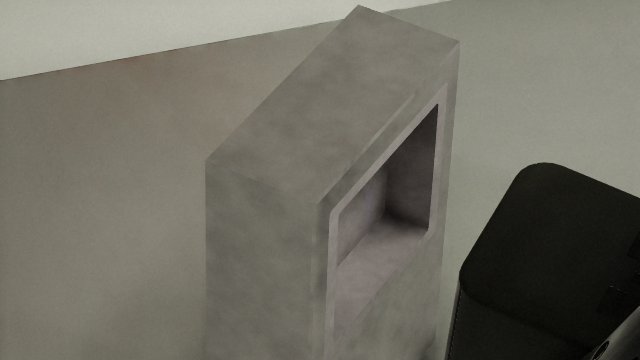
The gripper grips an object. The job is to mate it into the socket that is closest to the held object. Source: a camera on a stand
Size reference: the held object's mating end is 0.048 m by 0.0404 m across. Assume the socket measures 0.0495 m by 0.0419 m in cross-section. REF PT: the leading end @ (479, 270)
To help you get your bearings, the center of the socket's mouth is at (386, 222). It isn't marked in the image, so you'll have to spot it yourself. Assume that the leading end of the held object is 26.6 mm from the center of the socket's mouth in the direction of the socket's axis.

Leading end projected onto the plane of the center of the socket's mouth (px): (381, 230)

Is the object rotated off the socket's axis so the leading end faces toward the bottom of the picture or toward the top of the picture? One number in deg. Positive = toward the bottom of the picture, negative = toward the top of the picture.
-2

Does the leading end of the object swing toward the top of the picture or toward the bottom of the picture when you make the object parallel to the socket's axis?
Down
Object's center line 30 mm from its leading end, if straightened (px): (594, 315)
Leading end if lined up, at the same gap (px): (483, 261)

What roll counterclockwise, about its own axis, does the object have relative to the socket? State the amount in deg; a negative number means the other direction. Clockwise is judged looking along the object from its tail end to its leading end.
7

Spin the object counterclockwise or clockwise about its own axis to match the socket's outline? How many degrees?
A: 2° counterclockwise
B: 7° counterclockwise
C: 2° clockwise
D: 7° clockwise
D

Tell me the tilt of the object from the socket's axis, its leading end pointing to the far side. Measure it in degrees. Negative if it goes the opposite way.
-6

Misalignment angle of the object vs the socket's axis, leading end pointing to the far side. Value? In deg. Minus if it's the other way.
-6
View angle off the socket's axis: 70°
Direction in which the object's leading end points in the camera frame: [-0.89, -0.38, 0.26]
